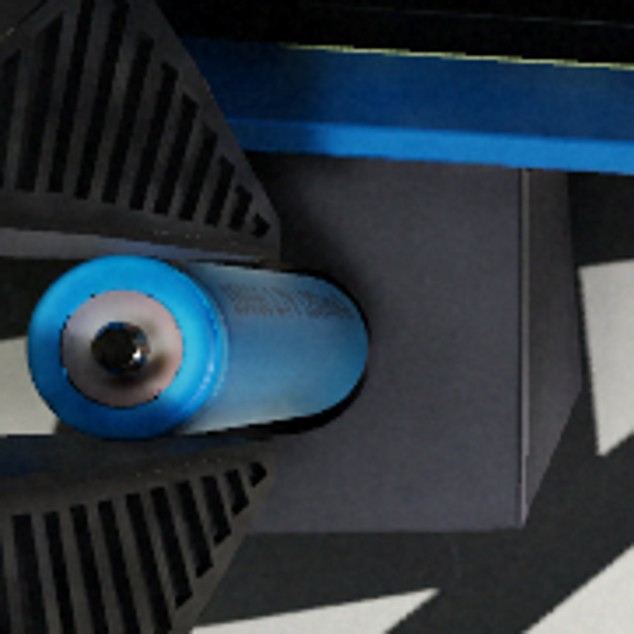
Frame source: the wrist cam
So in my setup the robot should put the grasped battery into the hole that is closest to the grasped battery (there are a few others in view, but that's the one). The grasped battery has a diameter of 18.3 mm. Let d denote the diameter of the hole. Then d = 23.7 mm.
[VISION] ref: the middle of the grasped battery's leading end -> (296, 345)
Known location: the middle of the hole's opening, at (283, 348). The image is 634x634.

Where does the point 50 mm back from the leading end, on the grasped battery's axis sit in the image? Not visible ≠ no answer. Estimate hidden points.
(175, 347)
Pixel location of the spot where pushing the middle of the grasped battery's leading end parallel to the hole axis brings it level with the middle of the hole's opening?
(312, 346)
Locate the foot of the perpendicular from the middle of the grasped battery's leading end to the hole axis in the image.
(264, 348)
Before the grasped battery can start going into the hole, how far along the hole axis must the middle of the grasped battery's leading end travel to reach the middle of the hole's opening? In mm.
Hard to tell from nearly end-on: roughly 0 to 20 mm. A look from the side would help.
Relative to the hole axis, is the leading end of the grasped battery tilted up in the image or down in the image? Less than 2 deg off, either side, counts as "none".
none
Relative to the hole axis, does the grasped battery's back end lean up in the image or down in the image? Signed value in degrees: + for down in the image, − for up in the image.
0
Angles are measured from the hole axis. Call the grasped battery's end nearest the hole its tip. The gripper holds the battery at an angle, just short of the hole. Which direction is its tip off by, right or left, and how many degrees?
Right, 6 degrees
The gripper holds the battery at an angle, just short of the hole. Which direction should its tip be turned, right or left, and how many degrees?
Left, 6 degrees
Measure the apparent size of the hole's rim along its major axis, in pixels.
182 px
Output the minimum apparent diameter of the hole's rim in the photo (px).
172 px
